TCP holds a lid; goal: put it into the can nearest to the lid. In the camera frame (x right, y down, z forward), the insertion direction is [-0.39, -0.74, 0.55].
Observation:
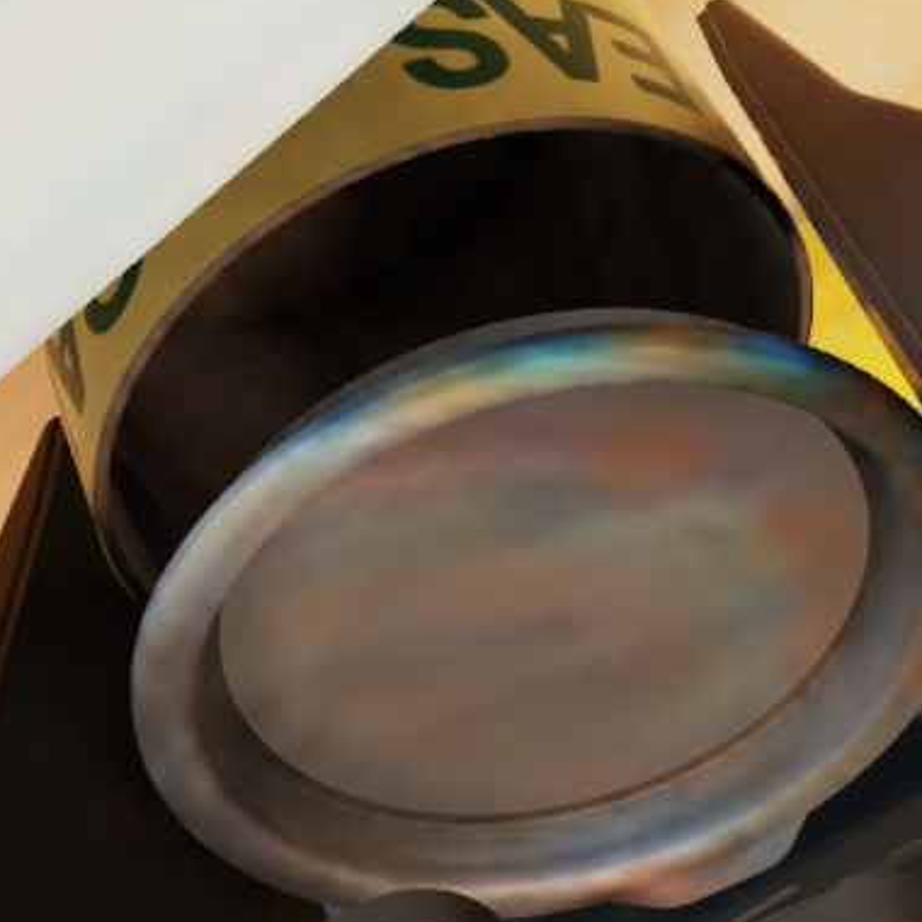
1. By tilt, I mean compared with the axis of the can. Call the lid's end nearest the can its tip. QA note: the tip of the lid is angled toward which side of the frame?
Right

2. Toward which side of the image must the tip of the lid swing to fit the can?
Left

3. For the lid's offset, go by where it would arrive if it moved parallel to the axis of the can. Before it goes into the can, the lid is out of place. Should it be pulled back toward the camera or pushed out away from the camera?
Pulled back

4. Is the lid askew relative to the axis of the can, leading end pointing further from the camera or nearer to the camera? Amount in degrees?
further, 8.3 degrees

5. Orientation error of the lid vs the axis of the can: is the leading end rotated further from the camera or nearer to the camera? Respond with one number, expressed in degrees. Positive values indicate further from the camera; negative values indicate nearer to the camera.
+8.3
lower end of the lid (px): (550, 594)
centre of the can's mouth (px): (474, 430)
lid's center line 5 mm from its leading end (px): (563, 639)
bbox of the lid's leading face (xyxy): [182, 305, 891, 817]
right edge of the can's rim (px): (798, 270)
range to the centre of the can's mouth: 16.0 cm
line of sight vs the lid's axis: 48.4 degrees
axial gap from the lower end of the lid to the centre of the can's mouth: 18 mm
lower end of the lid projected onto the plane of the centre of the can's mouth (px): (475, 443)
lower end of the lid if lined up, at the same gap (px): (550, 582)
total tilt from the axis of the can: 11.0 degrees
